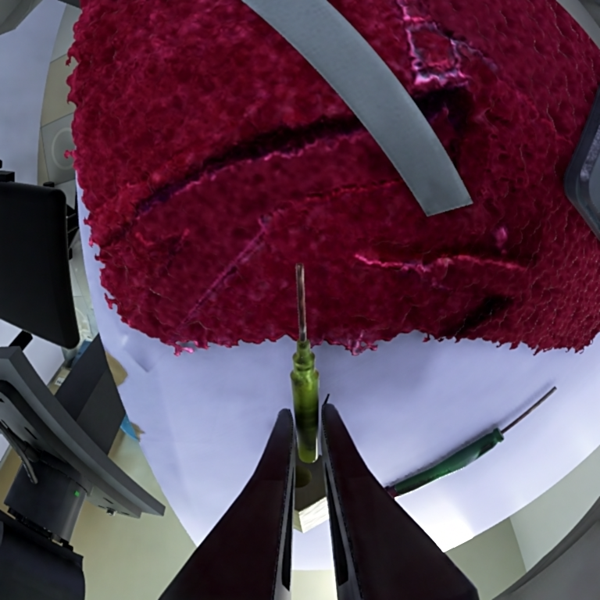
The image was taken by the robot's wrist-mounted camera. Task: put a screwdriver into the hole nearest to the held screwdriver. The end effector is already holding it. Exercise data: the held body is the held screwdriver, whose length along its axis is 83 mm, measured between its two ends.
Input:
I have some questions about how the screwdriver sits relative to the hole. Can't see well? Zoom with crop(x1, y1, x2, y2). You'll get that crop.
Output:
crop(260, 400, 370, 510)
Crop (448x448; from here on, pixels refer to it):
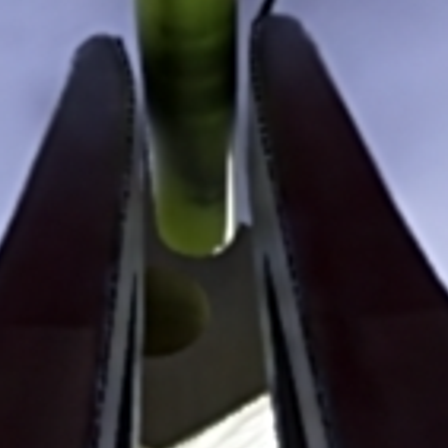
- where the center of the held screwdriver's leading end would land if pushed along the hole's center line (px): (201, 280)
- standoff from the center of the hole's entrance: 13.3 mm
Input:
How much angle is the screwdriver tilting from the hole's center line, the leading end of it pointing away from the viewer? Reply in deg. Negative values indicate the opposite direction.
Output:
-3
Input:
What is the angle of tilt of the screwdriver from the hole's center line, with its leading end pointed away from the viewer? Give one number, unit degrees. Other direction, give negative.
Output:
-3
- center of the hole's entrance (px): (153, 311)
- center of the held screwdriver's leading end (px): (197, 225)
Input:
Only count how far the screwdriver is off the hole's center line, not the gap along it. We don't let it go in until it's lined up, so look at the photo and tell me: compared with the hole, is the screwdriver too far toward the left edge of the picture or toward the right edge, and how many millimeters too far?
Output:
Toward the right edge, 5.5 mm
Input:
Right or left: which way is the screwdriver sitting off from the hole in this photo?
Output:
right
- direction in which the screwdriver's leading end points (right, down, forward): [0.05, 0.88, 0.48]
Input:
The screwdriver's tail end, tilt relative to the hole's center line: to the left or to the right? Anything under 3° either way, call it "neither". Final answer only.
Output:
neither
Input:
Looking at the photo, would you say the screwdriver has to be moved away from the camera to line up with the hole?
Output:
No
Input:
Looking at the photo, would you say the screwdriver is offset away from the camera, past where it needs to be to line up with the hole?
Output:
Yes
